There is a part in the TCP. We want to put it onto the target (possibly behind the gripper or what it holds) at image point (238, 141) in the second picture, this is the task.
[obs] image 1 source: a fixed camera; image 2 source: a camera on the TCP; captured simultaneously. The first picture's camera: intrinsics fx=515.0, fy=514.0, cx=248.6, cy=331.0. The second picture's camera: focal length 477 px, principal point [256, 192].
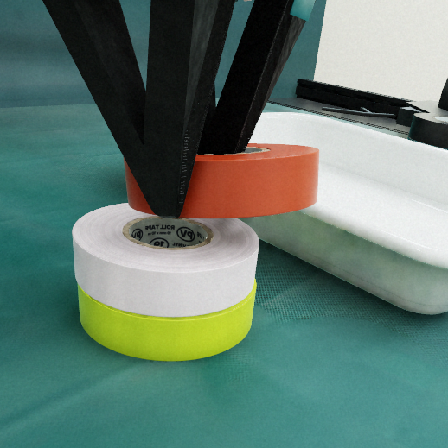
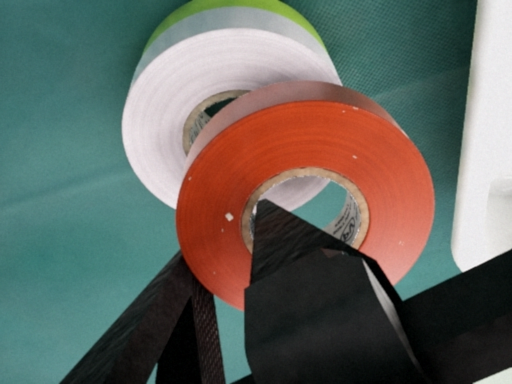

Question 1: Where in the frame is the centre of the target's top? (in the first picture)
[168, 231]
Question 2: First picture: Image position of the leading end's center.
[223, 199]
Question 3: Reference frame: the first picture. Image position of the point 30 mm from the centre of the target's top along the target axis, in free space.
[170, 157]
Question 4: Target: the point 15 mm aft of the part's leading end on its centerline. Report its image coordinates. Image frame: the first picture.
[222, 160]
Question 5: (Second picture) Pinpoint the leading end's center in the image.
[297, 193]
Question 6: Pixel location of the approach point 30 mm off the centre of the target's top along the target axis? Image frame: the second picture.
[242, 199]
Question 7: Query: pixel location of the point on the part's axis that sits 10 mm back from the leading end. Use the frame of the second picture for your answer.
[301, 209]
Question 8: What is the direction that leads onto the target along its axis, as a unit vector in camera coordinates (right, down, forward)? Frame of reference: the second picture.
[-0.07, -0.63, 0.77]
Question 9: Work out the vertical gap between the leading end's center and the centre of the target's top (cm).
1.55 cm
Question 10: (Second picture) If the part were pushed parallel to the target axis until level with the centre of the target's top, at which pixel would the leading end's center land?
[292, 165]
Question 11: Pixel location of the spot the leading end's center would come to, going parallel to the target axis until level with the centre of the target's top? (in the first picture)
[220, 236]
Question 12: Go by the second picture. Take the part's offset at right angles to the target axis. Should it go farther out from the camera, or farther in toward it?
Farther in toward the camera, 13.4 mm.
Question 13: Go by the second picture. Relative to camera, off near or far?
Far
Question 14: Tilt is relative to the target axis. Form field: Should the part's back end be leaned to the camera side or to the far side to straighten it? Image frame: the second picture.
The back end should be leaned 10.7° to the far side.
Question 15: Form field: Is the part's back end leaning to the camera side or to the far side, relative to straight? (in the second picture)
The back end leans 10.7° to the camera side.
